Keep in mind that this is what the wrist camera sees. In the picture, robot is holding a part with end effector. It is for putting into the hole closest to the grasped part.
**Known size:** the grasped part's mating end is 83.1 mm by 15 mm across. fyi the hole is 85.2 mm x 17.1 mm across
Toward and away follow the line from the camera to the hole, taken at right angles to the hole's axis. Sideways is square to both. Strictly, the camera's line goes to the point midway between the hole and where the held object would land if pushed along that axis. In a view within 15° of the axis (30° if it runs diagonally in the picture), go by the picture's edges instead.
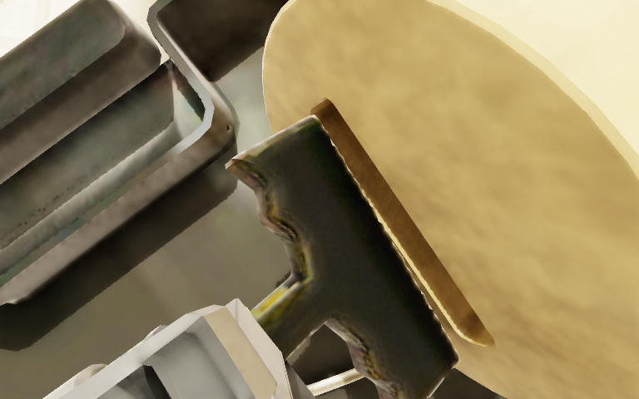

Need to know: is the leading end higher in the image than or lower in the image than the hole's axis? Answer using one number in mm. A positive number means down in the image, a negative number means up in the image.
0.2

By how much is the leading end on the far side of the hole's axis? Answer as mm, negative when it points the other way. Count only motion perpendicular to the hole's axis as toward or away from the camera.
2.7

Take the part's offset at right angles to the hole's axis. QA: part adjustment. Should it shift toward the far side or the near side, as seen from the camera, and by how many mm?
Near side, 2.7 mm

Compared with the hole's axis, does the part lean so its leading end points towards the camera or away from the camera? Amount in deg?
5° away

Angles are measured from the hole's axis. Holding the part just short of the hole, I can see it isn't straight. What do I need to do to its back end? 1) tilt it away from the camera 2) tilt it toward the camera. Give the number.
1

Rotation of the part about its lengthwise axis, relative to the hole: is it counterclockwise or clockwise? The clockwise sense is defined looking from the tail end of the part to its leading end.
Clockwise

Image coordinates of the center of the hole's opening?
[399, 227]

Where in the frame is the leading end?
[384, 241]

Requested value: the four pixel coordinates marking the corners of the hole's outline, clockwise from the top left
[325, 91], [501, 351], [461, 339], [306, 114]

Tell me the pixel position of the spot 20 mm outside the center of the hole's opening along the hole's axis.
[348, 270]

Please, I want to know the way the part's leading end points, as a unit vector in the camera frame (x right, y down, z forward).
[0.74, -0.53, 0.43]

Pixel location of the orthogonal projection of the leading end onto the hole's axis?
[386, 238]

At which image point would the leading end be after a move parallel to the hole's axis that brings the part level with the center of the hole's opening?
[396, 230]
